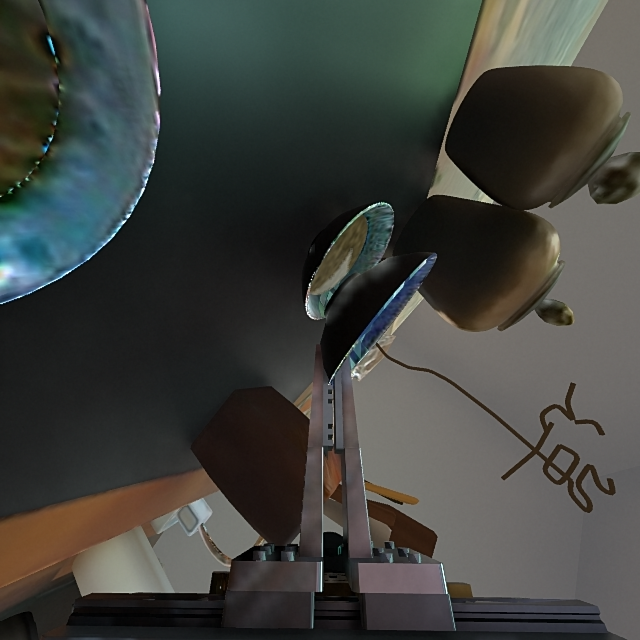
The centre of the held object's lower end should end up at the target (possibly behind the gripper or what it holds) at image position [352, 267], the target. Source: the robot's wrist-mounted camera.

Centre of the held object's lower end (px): (341, 295)
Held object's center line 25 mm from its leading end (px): (379, 323)
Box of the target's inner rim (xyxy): [308, 207, 392, 317]
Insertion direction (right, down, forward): [-0.72, -0.60, 0.34]
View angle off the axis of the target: 69°
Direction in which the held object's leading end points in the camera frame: [-0.75, -0.61, 0.27]
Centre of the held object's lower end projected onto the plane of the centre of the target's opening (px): (319, 278)
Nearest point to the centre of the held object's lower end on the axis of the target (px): (372, 281)
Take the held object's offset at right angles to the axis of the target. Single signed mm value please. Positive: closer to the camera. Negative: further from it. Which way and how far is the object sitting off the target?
30.7
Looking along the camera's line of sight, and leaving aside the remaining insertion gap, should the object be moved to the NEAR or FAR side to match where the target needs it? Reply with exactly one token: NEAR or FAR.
FAR
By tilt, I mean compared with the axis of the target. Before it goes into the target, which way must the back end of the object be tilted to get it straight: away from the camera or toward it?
The back end must be tilted 4° toward the camera.
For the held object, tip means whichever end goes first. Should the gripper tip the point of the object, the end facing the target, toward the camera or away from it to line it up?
Away from it
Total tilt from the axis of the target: 4°
